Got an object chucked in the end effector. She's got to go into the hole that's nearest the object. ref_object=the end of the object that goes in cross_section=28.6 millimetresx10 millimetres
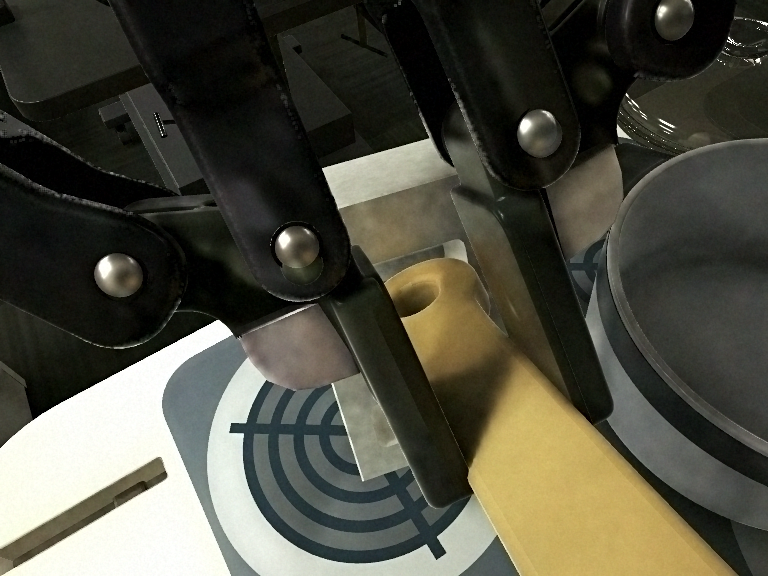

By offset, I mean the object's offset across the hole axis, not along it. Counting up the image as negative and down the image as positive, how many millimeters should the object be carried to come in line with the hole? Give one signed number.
-0.8 mm
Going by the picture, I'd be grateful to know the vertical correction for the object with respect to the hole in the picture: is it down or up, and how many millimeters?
Up, 0.8 mm
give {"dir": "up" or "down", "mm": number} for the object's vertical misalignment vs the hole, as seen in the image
{"dir": "down", "mm": 0.8}
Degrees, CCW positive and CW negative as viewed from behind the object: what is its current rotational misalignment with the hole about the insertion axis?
16°
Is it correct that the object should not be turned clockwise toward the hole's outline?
No
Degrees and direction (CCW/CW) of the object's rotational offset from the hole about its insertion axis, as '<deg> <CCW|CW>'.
16 CCW
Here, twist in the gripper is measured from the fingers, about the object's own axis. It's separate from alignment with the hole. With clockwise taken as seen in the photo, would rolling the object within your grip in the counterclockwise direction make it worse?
Yes
